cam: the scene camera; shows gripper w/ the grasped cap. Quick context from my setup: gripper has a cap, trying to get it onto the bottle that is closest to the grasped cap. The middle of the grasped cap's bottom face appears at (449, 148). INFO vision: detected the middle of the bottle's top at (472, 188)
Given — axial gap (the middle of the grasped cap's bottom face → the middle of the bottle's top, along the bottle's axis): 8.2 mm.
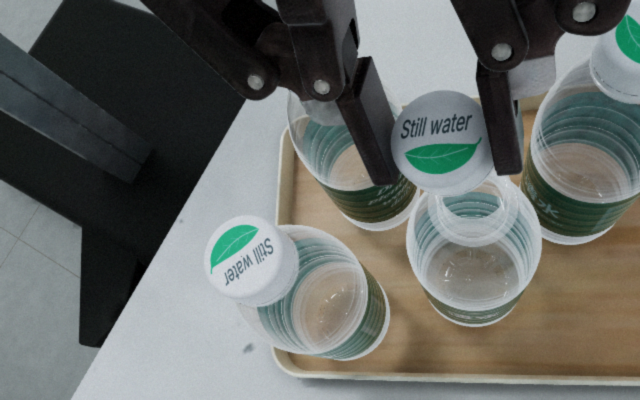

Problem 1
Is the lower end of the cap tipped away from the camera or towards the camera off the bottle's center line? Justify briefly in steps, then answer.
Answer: Lower end at (449, 148)
10 mm back along its center line: (442, 142)
If it were straight, that would be at (448, 136)
The difference has a component of 5.0 px towards the camera
At about 2.86 px/mm, that's 5.0 / 2.86 = 1.7 mm
Its back end leans asin(1.7 / 10) = 10° that way, so its lower end points away from the camera
Answer: away
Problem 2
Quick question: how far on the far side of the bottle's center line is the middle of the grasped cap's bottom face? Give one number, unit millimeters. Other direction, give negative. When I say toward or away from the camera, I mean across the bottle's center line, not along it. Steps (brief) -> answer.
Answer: Lower end at (449, 148), bottle at (472, 188)
Gap along the axis ≈ 8.2 mm
Pushed straight on, it lands at (450, 158)
Its miss has a component of 31.5 px away from the camera
Scale that way ≈ 2.71 px/mm
Offset = 31.5 / 2.71 = 11.6 mm
Answer: 11.6
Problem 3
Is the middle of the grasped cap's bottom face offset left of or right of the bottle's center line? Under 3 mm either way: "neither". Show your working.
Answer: Lower end at (449, 148), bottle at (472, 188)
Gap along the axis ≈ 8.2 mm
Pushed straight on, it lands at (450, 158)
Its miss has a component of 20.9 px left
Scale that way ≈ 3.0 px/mm
Offset = 20.9 / 3.0 = 7.0 mm
Answer: left
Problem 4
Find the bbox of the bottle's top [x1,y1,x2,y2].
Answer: [434, 153, 512, 224]
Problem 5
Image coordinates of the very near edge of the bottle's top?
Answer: (474, 224)
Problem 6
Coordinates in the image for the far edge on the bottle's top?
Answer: (470, 153)
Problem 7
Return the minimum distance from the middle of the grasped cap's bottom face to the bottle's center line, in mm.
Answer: 13.5 mm
